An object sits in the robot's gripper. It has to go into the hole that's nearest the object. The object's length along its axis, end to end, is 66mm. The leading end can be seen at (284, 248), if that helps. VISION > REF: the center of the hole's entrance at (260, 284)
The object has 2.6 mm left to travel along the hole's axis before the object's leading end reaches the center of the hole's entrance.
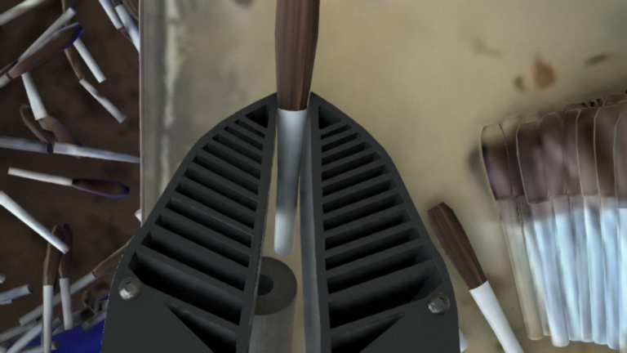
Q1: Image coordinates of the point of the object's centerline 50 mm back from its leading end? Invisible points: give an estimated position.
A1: (294, 62)
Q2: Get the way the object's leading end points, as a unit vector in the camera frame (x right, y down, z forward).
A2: [-0.06, 0.75, 0.66]
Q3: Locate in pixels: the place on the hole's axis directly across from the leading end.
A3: (260, 277)
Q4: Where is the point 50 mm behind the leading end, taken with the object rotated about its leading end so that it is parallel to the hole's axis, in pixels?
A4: (295, 71)
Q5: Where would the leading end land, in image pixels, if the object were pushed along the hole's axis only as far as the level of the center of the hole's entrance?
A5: (283, 256)
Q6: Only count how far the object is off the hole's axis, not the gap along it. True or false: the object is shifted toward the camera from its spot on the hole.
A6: False
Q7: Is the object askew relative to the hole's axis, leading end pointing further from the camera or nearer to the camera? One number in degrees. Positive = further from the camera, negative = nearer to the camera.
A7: -3
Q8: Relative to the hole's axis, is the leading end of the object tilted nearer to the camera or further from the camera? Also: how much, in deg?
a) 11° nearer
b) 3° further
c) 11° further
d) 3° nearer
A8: d
